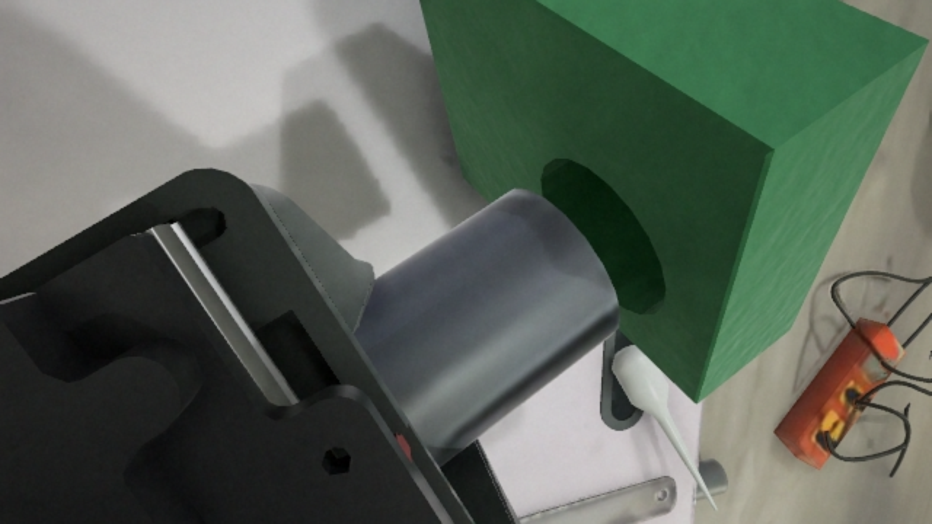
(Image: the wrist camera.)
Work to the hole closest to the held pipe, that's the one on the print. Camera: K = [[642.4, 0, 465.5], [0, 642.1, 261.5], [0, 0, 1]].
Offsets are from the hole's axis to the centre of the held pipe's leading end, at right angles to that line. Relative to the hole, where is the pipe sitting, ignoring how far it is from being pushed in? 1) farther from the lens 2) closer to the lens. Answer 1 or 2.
2
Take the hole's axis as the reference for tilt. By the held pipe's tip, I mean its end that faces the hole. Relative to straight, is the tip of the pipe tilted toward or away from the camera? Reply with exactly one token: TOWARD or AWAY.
AWAY
